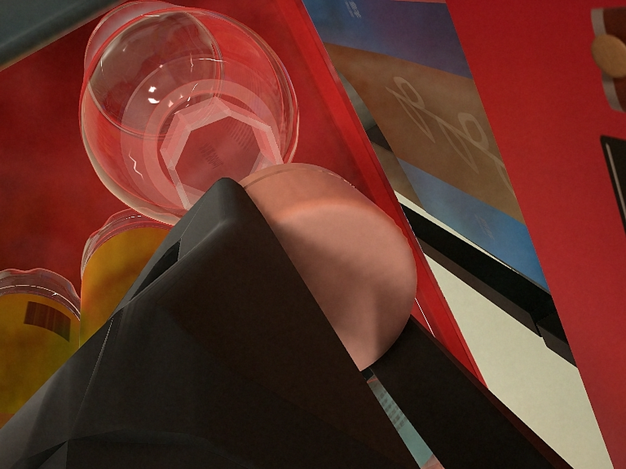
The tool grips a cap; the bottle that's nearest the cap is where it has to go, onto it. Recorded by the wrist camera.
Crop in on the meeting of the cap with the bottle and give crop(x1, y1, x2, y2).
crop(110, 90, 430, 410)
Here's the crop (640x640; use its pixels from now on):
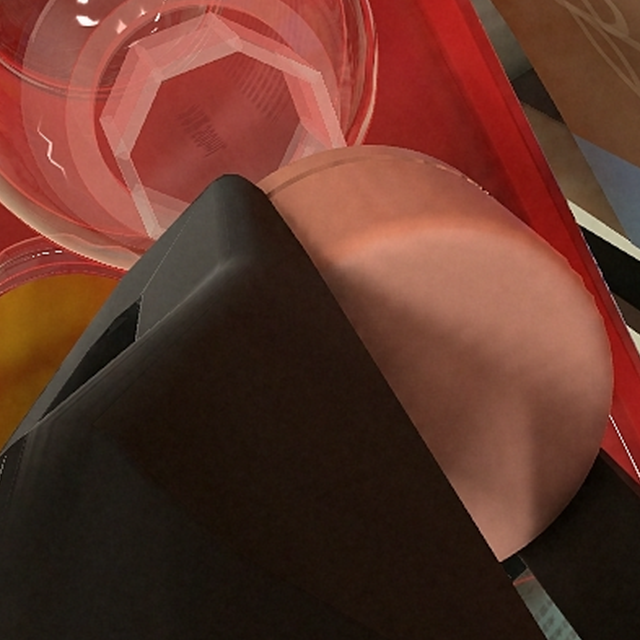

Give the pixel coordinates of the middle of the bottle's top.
[235, 155]

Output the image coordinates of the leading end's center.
[360, 318]

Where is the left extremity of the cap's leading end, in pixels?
[182, 337]

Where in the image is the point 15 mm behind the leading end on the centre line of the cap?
[411, 388]

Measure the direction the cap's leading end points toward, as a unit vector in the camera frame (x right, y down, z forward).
[-0.28, -0.32, 0.91]

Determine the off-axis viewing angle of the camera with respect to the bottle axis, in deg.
17

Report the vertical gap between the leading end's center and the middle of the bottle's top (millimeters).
33.3

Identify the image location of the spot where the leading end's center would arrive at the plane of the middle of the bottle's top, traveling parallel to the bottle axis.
[278, 210]

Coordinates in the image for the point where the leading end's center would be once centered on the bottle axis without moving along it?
[307, 252]

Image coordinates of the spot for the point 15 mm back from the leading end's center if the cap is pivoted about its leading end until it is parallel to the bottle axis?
[412, 388]

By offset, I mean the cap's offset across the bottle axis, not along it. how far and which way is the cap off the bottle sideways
4.3 mm right

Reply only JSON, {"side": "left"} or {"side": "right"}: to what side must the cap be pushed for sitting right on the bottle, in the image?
{"side": "left"}

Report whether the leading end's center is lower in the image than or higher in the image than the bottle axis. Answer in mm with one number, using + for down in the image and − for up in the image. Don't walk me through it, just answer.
6.3

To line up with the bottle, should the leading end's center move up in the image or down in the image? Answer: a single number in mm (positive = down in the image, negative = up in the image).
-6.3

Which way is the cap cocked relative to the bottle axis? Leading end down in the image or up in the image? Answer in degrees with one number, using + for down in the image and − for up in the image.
0
